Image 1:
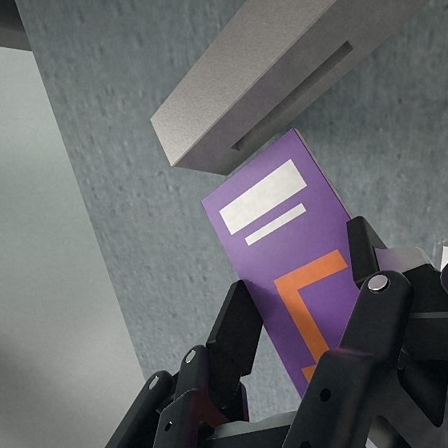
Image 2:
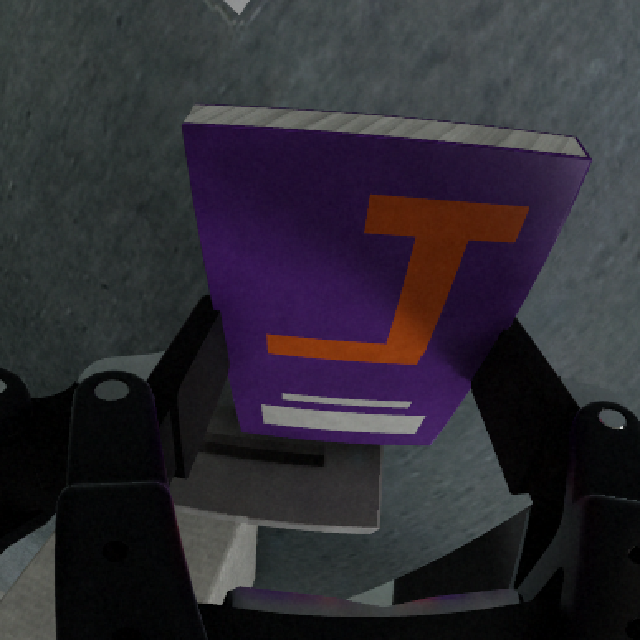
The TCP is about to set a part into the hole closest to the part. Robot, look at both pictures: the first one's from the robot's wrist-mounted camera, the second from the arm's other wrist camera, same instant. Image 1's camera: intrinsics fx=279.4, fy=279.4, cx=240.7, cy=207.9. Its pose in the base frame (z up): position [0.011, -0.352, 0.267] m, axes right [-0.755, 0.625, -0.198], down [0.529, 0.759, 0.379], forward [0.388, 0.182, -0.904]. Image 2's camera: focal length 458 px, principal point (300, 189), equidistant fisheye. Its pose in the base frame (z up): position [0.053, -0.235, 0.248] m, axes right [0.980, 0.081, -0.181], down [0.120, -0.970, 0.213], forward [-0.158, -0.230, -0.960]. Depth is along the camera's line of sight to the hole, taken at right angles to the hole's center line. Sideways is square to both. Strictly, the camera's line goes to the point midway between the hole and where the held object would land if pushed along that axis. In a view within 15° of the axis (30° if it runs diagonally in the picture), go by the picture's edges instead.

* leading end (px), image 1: (244, 168)
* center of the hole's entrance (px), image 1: (286, 103)
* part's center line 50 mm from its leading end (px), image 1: (295, 258)
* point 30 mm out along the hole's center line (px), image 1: (323, 158)
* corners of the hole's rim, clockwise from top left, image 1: (230, 147), (349, 38), (354, 48), (239, 150)
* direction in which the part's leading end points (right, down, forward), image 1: [-0.47, -0.86, 0.21]
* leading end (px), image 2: (337, 432)
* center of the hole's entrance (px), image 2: (232, 446)
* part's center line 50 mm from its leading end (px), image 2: (354, 357)
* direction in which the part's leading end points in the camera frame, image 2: [-0.02, 0.79, 0.62]
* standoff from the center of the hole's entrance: 7.7 mm
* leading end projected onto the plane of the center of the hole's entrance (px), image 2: (336, 438)
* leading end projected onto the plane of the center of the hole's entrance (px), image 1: (238, 156)

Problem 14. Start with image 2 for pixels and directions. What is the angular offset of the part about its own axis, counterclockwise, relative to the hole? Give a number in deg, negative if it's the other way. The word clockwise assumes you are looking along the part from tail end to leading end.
0.0

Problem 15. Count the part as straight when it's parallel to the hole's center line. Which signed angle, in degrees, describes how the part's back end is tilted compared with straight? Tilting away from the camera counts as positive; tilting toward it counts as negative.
+4.6°

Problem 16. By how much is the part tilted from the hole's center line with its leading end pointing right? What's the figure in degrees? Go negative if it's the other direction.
-3.4

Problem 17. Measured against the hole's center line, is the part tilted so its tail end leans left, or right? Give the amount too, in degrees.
right, 3.4°

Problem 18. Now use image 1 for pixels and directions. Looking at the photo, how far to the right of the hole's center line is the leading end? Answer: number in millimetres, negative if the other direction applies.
-31.1
